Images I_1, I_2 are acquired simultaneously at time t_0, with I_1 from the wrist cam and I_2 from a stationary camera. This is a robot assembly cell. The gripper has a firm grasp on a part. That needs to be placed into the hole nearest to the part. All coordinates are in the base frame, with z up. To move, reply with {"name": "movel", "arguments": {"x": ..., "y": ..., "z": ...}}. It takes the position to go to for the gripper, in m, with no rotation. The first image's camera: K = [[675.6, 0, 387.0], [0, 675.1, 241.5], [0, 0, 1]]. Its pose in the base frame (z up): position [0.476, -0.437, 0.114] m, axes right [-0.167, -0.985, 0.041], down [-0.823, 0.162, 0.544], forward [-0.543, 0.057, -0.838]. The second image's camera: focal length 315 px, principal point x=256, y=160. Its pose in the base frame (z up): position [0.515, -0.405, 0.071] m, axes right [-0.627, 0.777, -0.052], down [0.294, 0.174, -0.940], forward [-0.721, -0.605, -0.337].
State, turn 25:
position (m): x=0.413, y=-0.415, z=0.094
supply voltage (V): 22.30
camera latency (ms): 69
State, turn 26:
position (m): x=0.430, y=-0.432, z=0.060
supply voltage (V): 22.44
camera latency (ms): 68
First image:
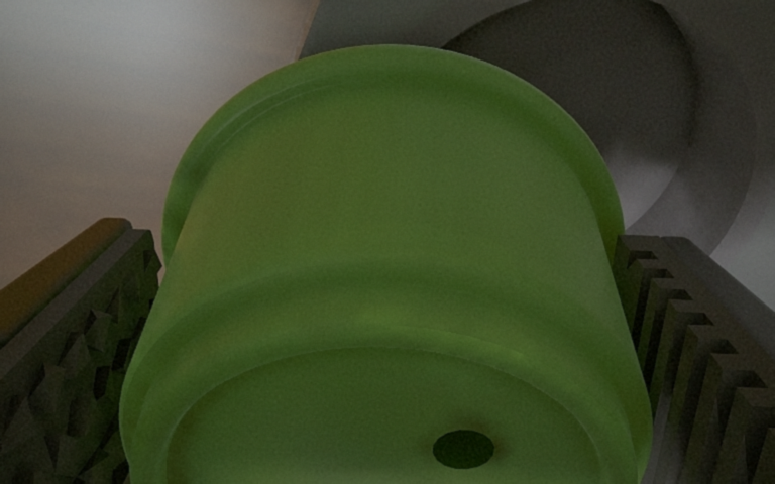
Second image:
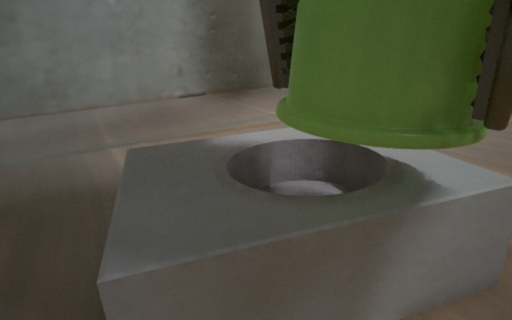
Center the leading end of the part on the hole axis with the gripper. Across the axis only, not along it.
{"name": "movel", "arguments": {"x": 0.425, "y": -0.455, "z": 0.060}}
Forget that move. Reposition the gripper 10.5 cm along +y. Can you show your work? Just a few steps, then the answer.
Now at x=0.430, y=-0.432, z=0.060
Move by x=0.000, y=0.105, z=0.000
x: 0.430 + 0.000 = 0.430
y: -0.432 + 0.105 = -0.327
z: 0.060 + 0.000 = 0.060
=> {"name": "movel", "arguments": {"x": 0.430, "y": -0.327, "z": 0.060}}
